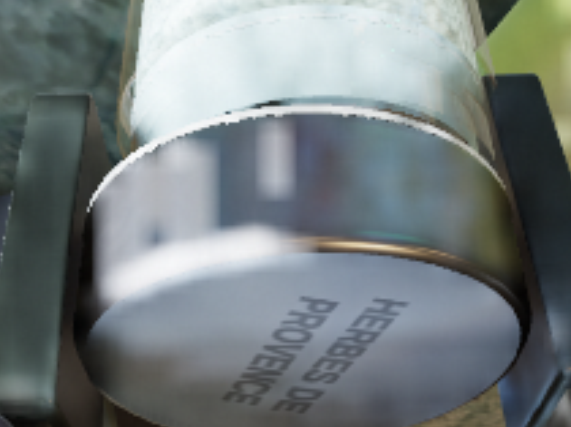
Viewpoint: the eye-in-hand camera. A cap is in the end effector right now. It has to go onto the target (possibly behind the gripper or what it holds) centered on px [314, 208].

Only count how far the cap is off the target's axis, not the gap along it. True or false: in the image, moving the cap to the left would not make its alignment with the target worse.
False
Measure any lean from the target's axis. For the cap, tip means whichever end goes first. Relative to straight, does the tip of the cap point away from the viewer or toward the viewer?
away
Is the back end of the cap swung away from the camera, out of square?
No
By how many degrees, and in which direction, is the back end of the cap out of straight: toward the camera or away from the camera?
3.6°, toward the camera
